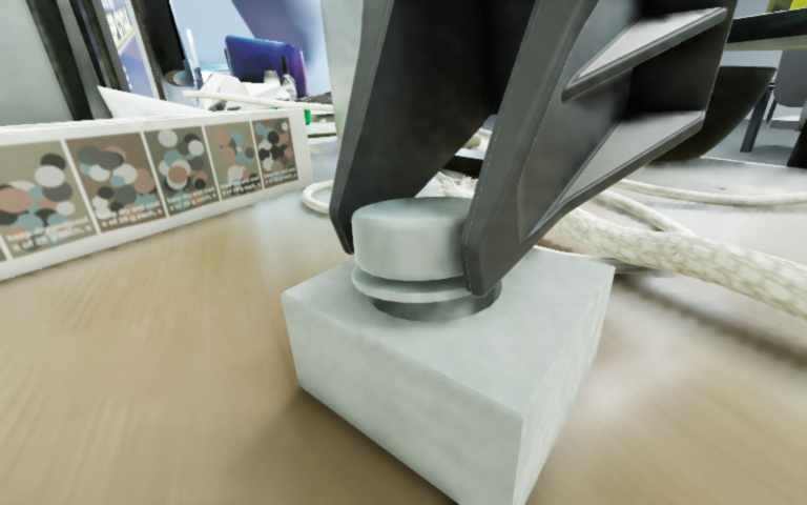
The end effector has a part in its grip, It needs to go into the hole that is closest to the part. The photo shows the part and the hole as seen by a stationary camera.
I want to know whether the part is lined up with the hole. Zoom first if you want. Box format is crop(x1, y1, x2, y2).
crop(310, 130, 590, 410)
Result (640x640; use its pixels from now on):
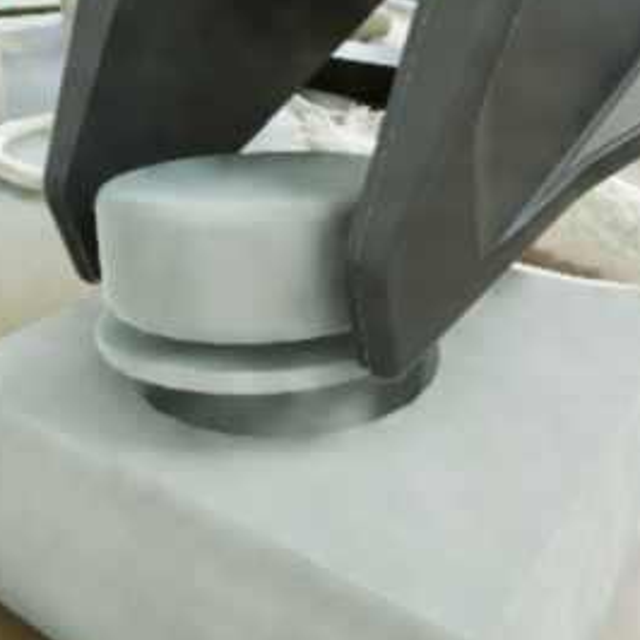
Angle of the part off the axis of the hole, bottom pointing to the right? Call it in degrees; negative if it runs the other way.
1.1
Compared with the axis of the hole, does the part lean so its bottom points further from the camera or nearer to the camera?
nearer
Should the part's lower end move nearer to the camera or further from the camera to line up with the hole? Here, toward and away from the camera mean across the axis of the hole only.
further
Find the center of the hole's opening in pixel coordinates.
(281, 345)
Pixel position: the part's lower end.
(262, 324)
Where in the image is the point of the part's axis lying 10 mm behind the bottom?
(258, 219)
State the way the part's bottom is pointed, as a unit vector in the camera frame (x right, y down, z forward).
[0.05, 0.96, 0.29]
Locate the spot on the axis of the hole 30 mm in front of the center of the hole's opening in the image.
(278, 33)
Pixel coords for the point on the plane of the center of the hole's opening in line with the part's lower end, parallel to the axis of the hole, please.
(263, 368)
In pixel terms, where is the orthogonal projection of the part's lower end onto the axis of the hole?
(281, 303)
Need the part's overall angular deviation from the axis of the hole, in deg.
7.2
